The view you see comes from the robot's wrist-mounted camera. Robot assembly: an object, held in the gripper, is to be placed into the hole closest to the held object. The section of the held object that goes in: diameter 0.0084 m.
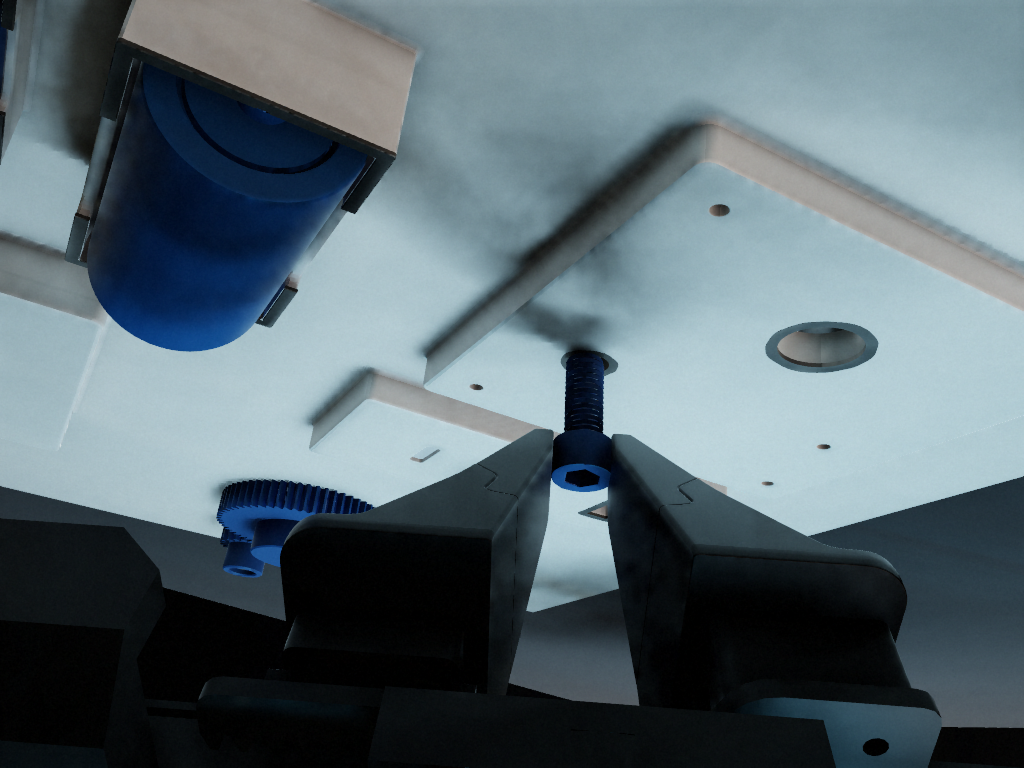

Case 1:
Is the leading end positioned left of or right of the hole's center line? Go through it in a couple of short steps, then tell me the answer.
Leading end at (585, 363), hole at (589, 363)
Gap along the axis ≈ 1.8 mm
Pushed straight in, it lands at (585, 355)
Its miss has a component of 3.9 px left
Scale that way ≈ 4.57 px/mm
Offset = 3.9 / 4.57 = 0.9 mm
=> Left
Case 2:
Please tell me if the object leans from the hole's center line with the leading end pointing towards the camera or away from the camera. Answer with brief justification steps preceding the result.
If it were straight, the object would be seen about 63° from end-on
It's seen about 56° from end-on
Its tail end leans 63 - 56 = 7° towards the camera, so its leading end points away from the camera
=> Away
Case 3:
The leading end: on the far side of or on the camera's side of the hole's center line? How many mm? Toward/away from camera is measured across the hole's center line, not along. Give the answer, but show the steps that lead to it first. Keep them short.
Leading end at (585, 363), hole at (589, 363)
Gap along the axis ≈ 1.8 mm
Pushed straight in, it lands at (585, 355)
Its miss has a component of 7.9 px towards the camera
Scale that way ≈ 2.07 px/mm
Offset = 7.9 / 2.07 = 3.8 mm
=> 3.8 mm to the camera's side
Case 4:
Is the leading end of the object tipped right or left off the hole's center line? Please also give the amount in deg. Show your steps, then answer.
Leading end at (585, 363)
20 mm back along its center line: (582, 444)
If it were straight, that would be at (577, 448)
The difference has a component of 5.1 px right
At about 4.84 px/mm, that's 5.1 / 4.84 = 1.1 mm
Its tail end leans asin(1.1 / 20) = 3° that way, so its leading end points left
=> 3 deg left
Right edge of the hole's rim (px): (609, 365)
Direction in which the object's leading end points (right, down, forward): [0.06, -0.84, 0.53]
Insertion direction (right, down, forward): [0.11, -0.90, 0.42]
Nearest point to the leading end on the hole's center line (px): (588, 371)
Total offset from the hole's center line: 3.9 mm
